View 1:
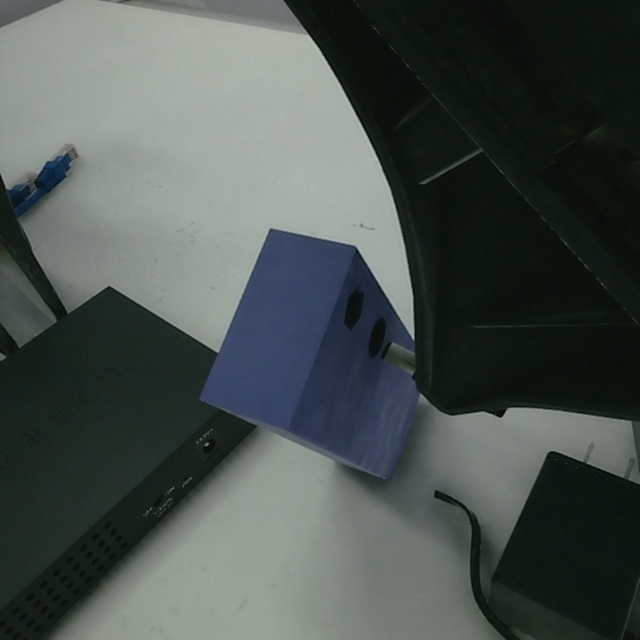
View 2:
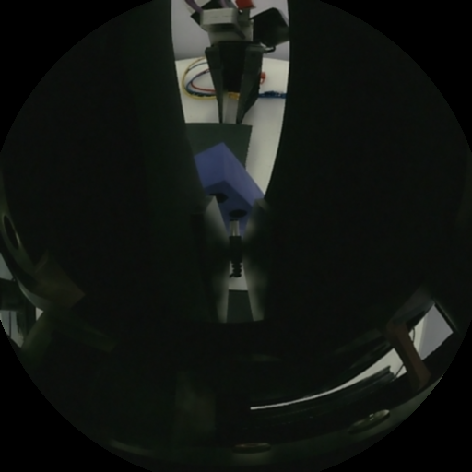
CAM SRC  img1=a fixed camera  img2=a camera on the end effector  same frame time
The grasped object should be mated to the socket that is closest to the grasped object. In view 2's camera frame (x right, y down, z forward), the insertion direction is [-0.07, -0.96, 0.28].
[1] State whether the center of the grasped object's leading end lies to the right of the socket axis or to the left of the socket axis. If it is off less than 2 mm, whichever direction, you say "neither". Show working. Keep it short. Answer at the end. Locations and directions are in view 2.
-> Leading end at (233, 219), socket at (238, 213)
Gap along the axis ≈ 3.5 mm
Pushed straight in, it lands at (233, 214)
Its miss has a component of 4.6 px to the left
Scale that way ≈ 1.61 px/mm
Offset = 4.6 / 1.61 = 2.9 mm
Final answer: Left
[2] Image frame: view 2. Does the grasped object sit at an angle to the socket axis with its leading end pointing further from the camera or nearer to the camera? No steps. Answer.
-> Nearer
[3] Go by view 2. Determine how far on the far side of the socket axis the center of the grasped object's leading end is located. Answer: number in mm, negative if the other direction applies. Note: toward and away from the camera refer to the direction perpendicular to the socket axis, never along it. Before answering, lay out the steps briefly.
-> View 2: leading end at (233, 219), socket at (238, 213)
View 1: leading end at (384, 349), socket at (377, 337)
Let g be the gap along the axis, d the offset away from view 2's camera, and s the offset to the right in view 2
s ≈ -2.9 mm
In view 2 it looks 3.4 mm out along the axis: 0.91 g + 0.4 d + 0.01 s = 3.4
In view 1 it looks 2.6 mm across the axis (down is positive): 0.63 d - 0.77 s = 2.6
Solving: g = 3.5 mm, d = 0.6 mm
Final answer: +0.6
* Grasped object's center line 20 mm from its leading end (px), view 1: (450, 382)
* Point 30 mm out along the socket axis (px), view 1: (482, 366)
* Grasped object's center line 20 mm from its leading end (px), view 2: (235, 251)
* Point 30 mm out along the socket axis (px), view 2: (241, 262)
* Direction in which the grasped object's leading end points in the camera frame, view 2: [-0.06, -1.00, -0.02]
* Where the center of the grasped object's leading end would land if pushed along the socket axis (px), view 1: (373, 346)
